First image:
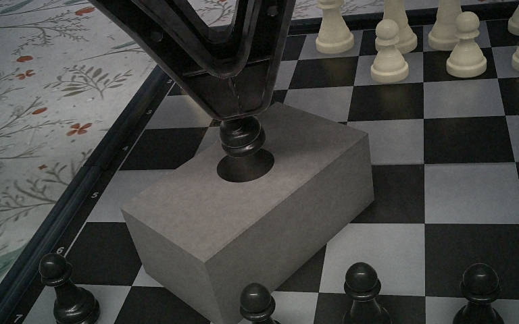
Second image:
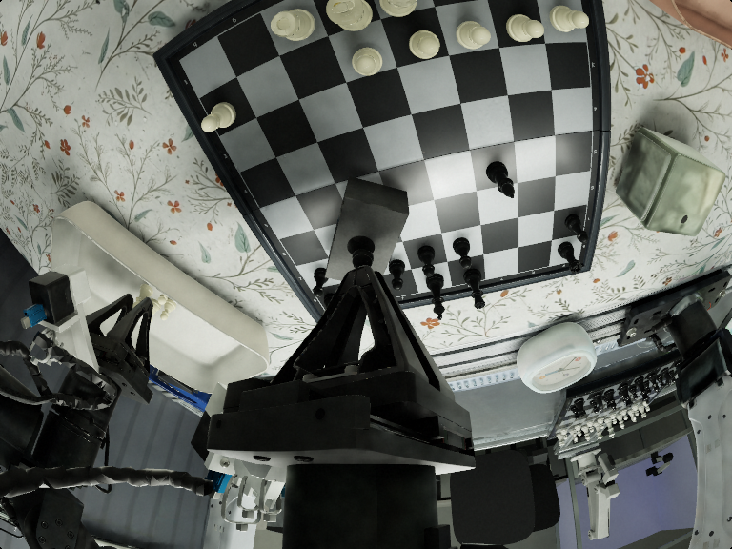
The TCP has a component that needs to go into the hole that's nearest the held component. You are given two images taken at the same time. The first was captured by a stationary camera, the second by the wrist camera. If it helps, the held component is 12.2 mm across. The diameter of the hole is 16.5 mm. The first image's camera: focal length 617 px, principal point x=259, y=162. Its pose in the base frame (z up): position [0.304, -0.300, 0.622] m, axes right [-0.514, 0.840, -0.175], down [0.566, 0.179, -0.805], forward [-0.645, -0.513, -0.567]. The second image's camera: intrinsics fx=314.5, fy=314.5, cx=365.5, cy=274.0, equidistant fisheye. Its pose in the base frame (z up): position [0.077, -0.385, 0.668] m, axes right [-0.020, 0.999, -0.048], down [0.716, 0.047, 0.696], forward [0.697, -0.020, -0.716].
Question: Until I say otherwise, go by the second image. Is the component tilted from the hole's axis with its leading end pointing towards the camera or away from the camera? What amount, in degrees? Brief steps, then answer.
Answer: Leading end at x=363, y=255
10 mm back along its center line: x=361, y=269
If it were straight, that would be at x=362, y=267
The difference has a component of 2.1 px away from the camera
At about 1.32 px/mm, that's 2.1 / 1.32 = 1.6 mm
Its tail end leans asin(1.6 / 10) = 9° that way, so its leading end points towards the camera
Final answer: Towards, 9 degrees

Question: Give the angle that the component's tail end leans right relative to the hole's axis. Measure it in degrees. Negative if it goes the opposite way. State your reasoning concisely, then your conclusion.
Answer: Leading end at x=363, y=255
10 mm back along its center line: x=361, y=269
If it were straight, that would be at x=362, y=267
The difference has a component of 0.9 px left
At about 1.81 px/mm, that's 0.9 / 1.81 = 0.5 mm
Its tail end leans asin(0.5 / 10) = 3° that way, so its leading end points right
Final answer: -3

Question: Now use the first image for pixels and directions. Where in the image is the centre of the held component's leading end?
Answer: x=245, y=143

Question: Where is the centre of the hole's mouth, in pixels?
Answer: x=245, y=164

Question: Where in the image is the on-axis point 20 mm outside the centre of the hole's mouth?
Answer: x=231, y=103

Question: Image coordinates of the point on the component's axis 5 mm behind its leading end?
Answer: x=239, y=129

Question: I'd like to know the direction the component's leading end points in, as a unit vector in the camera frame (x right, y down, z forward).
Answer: [0.30, 0.71, 0.63]

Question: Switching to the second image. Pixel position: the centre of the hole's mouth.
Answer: x=360, y=247

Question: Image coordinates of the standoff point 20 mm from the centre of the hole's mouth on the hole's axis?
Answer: x=358, y=270

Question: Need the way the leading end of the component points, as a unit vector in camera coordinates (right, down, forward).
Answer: [0.11, -0.80, 0.59]

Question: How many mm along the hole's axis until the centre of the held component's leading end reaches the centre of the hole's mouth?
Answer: 7.7 mm

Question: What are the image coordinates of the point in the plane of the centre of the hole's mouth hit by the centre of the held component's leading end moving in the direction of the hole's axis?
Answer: x=363, y=247

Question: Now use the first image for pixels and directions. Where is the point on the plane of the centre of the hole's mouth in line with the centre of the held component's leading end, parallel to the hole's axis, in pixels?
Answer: x=250, y=165
